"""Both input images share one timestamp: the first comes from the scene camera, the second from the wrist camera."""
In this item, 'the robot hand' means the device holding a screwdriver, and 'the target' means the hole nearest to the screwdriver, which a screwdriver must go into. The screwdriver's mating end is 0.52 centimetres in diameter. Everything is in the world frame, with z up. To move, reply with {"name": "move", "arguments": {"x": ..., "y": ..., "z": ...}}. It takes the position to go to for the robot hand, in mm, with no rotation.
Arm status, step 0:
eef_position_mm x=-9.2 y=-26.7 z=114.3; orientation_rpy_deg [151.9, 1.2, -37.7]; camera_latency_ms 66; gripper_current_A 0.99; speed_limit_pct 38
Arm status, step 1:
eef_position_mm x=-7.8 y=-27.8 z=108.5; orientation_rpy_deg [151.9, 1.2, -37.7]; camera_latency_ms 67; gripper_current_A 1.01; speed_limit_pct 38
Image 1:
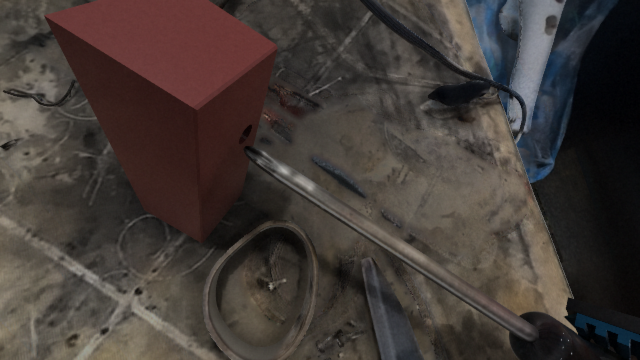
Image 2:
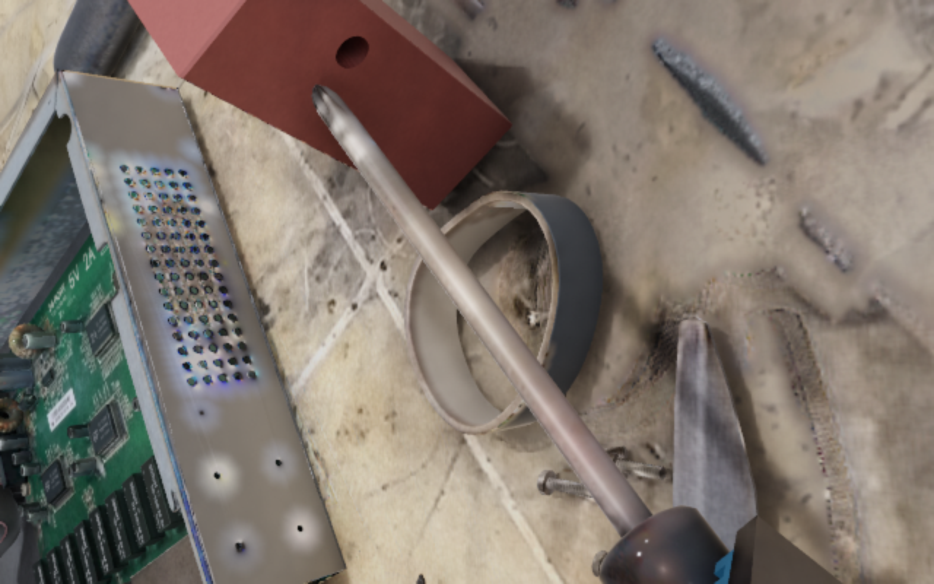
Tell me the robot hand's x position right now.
-7.8
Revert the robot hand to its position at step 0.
{"name": "move", "arguments": {"x": -9.2, "y": -26.7, "z": 114.3}}
